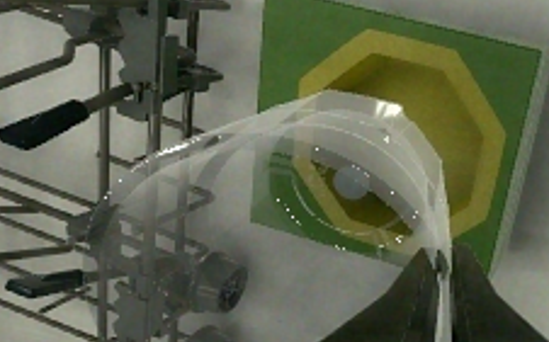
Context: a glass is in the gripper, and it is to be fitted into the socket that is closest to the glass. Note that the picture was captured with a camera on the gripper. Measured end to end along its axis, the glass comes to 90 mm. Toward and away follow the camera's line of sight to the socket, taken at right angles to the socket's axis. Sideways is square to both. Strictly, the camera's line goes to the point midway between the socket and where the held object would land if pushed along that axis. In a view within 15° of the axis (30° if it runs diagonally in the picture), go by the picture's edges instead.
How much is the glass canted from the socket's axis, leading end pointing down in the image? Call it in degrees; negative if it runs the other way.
-12
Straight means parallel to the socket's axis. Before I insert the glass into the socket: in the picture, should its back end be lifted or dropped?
Lifted
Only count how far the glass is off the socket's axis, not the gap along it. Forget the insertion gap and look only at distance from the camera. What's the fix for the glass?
Move it toward the camera.
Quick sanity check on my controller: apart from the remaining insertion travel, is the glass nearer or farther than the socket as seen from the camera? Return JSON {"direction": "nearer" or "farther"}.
{"direction": "farther"}
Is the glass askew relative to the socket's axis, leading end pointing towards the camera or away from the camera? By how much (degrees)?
away, 9°
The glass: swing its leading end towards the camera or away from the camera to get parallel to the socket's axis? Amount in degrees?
towards, 9°
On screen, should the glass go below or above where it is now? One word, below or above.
above
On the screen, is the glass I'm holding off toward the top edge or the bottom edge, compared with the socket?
bottom
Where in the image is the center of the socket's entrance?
(393, 149)
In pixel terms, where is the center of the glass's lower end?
(355, 177)
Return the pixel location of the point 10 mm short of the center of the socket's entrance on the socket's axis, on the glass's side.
(383, 154)
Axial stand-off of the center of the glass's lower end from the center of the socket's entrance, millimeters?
18.2 mm
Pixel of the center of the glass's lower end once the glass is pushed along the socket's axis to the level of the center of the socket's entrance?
(374, 166)
